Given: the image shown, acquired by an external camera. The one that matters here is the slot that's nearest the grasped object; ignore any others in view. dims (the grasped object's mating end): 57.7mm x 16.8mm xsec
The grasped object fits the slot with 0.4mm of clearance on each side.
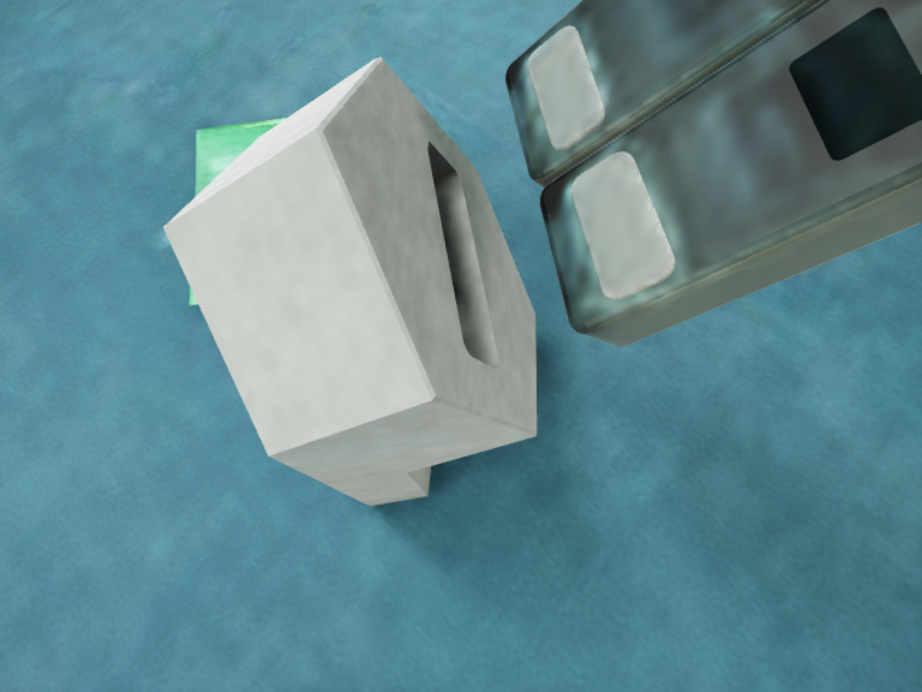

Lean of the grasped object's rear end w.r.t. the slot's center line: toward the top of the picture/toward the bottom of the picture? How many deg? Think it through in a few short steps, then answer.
Leading end at [552, 204]
30 mm back along its center line: [715, 101]
If it were straight, that would be at [723, 125]
The difference has a component of 24.3 px toward the top of the picture
At about 6.51 px/mm, that's 24.3 / 6.51 = 3.7 mm
Its rear end leans asin(3.7 / 30) = 7° that way, so its leading end points toward the bottom of the picture
=> 7° up
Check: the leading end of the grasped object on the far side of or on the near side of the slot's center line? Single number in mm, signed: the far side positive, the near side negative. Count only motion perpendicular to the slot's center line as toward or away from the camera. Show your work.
Leading end at [552, 204], slot at [462, 251]
Gap along the axis ≈ 26.9 mm
Pushed straight in, it lands at [430, 260]
Its miss has a component of 32.5 px to the near side
Scale that way ≈ 1.6 px/mm
Offset = 32.5 / 1.6 = 20.3 mm
=> -20.3
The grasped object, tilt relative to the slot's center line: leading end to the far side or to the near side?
far side
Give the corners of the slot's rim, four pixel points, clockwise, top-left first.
[425, 136], [459, 174], [501, 372], [465, 353]
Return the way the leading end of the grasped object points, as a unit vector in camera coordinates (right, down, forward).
[-0.72, 0.37, 0.59]
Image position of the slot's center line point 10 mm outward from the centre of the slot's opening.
[499, 234]
